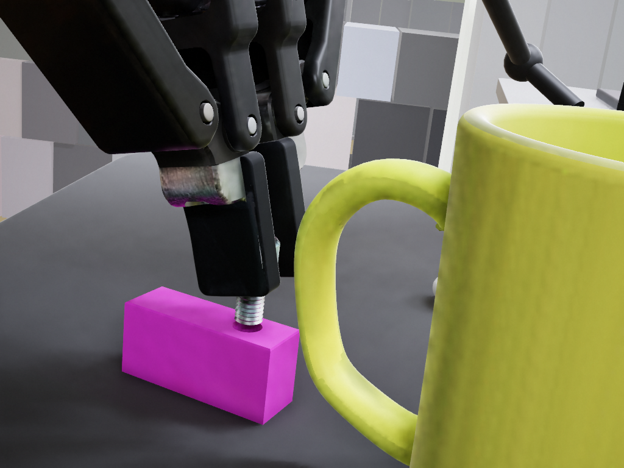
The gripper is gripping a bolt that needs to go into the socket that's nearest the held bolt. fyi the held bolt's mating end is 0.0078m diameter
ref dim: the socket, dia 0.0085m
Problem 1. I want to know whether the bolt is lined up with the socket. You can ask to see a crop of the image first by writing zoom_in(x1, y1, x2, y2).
zoom_in(210, 260, 310, 360)
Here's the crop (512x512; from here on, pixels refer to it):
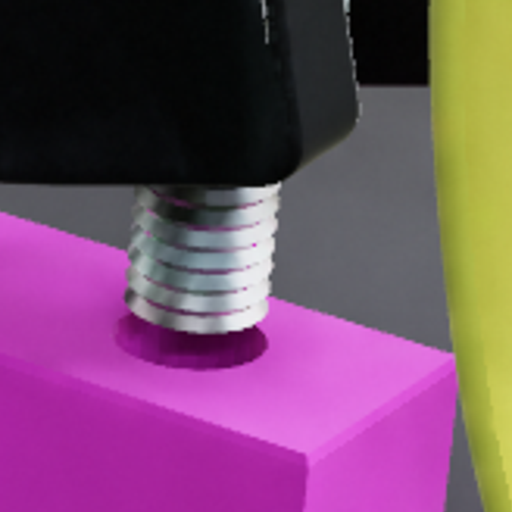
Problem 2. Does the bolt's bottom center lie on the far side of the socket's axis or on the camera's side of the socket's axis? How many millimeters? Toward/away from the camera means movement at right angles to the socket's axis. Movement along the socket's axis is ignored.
0.1 mm to the far side
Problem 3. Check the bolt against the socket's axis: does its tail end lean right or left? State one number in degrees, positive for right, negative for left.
1
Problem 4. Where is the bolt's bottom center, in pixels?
(195, 300)
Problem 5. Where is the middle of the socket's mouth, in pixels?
(189, 337)
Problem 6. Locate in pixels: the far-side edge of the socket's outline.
(192, 306)
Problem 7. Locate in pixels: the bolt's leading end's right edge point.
(268, 307)
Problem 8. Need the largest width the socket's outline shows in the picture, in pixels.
157
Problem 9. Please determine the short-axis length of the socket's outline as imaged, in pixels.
64
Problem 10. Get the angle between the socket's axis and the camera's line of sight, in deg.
66
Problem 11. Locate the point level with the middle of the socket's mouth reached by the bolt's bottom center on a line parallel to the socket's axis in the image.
(192, 337)
